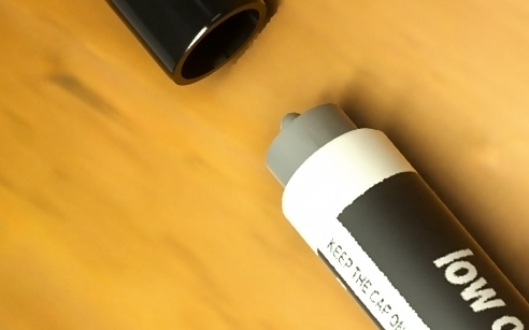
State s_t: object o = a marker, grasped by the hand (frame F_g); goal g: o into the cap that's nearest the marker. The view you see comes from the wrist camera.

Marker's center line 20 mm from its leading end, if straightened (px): (379, 221)

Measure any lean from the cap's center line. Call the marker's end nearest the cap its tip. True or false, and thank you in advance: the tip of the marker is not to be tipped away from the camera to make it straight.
True

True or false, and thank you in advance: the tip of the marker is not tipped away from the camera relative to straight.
False
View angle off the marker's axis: 64°

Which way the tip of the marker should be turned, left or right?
It should be turned to the left.

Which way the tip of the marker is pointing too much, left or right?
It points too much to the right.
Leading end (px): (286, 116)
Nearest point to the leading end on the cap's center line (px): (283, 114)
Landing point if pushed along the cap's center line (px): (224, 46)
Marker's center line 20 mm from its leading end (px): (371, 218)
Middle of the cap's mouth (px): (220, 44)
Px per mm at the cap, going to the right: 7.1
